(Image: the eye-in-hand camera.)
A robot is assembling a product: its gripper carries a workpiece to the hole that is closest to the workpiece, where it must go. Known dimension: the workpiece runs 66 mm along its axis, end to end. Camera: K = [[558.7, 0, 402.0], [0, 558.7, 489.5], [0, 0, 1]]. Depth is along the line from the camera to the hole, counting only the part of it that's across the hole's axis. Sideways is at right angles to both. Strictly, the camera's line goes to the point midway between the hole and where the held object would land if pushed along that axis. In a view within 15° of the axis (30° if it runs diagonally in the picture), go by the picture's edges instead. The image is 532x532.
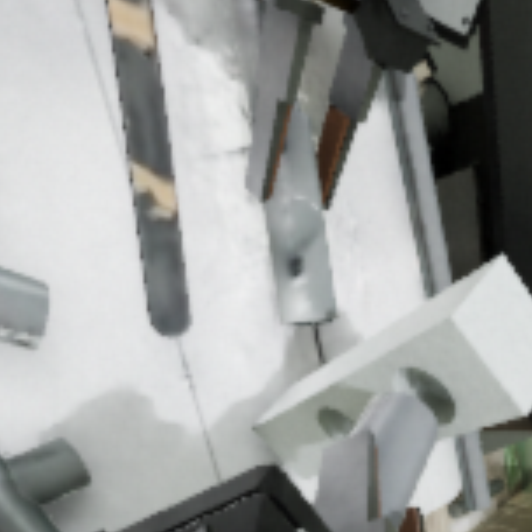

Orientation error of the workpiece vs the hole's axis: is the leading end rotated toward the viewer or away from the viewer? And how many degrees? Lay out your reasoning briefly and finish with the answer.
If it were straight, the workpiece would be seen about 56° from end-on
It's seen about 44° from end-on
Its rear end leans 56 - 44 = 12° toward the viewer, so its leading end points away from the viewer
Answer: 12° away
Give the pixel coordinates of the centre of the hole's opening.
(423, 397)
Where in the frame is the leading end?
(402, 422)
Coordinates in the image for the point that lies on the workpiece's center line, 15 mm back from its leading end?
(389, 449)
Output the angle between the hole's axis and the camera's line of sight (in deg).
53
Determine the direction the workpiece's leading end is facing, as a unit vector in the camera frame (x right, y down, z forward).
[0.30, -0.71, 0.64]
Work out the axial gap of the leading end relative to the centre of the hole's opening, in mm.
17.6
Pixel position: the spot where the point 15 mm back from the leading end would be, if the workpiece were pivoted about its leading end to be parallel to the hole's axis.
(381, 450)
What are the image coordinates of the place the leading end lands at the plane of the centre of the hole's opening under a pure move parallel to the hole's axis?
(426, 391)
